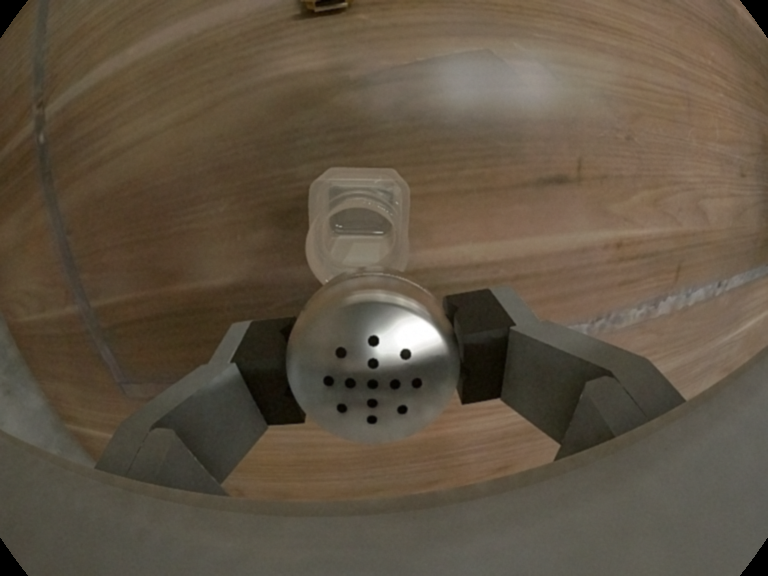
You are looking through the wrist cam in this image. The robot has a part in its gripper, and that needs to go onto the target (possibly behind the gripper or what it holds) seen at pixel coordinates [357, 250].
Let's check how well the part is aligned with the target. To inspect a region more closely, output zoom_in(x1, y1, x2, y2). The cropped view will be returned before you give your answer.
zoom_in(190, 110, 610, 530)
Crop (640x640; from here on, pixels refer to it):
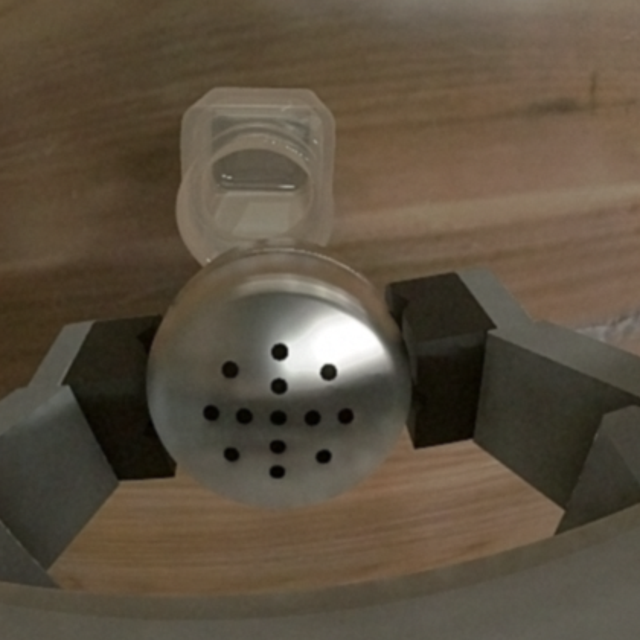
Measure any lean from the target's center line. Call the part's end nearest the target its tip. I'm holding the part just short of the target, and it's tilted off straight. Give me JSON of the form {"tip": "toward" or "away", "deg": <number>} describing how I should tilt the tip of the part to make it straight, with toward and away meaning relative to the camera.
{"tip": "toward", "deg": 15}
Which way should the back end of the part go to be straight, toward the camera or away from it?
Away from the camera, by 15°.
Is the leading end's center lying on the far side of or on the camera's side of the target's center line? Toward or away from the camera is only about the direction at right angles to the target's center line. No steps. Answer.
Far side
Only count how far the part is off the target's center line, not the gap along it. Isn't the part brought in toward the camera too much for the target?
No
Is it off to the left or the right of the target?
right
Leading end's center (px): x=279, y=349
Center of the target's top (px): x=255, y=214
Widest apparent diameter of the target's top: 159 px
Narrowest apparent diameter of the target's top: 151 px
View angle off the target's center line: 17°
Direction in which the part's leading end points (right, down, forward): [-0.02, -0.16, 0.99]
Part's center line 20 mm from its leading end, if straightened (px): x=285, y=445
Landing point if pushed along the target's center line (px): x=276, y=272
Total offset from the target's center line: 12.7 mm
